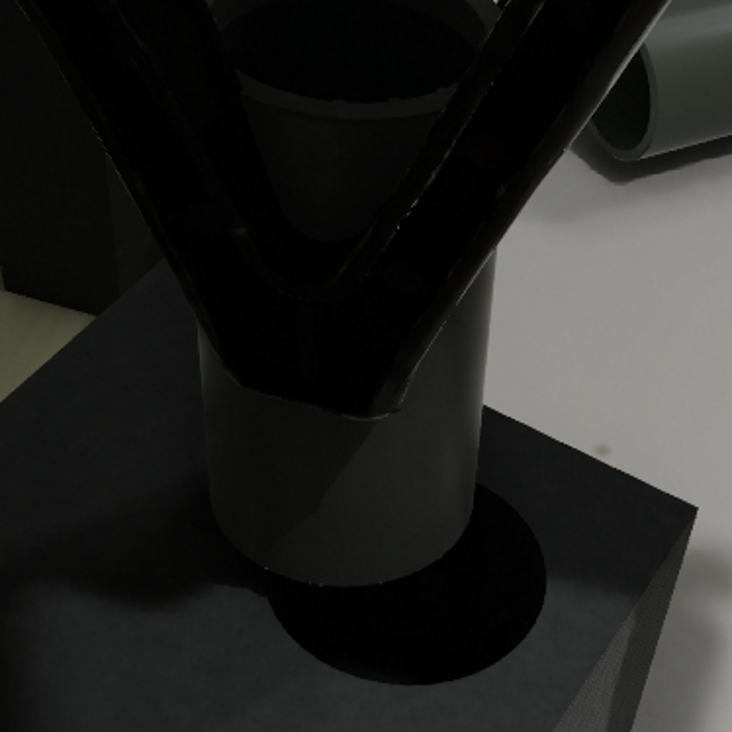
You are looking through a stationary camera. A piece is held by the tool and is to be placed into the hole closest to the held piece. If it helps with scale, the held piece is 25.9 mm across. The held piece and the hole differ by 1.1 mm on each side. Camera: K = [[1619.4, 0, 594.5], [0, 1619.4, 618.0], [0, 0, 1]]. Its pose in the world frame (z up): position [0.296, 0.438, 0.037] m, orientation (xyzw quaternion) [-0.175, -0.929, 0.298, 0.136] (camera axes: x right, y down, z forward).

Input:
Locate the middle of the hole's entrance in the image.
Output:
[406, 569]
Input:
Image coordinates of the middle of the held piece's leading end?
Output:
[343, 493]
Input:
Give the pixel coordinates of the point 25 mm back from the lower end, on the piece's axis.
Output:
[345, 291]
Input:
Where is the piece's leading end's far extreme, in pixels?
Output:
[350, 407]
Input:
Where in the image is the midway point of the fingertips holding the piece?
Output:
[365, 289]
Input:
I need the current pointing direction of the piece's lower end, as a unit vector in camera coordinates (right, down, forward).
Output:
[-0.12, 0.66, 0.74]
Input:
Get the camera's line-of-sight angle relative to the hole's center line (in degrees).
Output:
39
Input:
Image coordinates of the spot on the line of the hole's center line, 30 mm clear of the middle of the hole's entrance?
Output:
[426, 349]
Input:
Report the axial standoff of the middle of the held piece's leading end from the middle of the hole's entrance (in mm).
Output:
3.5
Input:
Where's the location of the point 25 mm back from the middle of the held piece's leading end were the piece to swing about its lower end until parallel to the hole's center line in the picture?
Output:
[350, 305]
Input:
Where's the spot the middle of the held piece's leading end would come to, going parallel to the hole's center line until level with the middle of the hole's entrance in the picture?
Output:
[342, 516]
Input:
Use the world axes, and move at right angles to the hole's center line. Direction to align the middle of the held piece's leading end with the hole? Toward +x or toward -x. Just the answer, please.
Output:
-x
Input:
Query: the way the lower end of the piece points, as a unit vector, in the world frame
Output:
[0.01, 0.08, -1.00]
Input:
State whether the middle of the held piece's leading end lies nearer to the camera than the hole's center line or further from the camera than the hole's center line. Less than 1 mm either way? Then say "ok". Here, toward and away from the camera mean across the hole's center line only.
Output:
Further
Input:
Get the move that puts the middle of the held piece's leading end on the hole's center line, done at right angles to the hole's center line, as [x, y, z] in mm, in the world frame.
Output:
[-3.8, 8.4, 0.0]
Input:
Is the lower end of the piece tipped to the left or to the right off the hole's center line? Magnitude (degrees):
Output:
1° right
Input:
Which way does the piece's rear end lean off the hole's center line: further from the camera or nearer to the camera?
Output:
Further
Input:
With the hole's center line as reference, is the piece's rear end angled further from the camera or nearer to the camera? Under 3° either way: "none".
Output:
Further
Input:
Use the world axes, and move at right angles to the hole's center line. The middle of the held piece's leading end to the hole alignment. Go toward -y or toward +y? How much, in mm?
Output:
8.4 mm +y
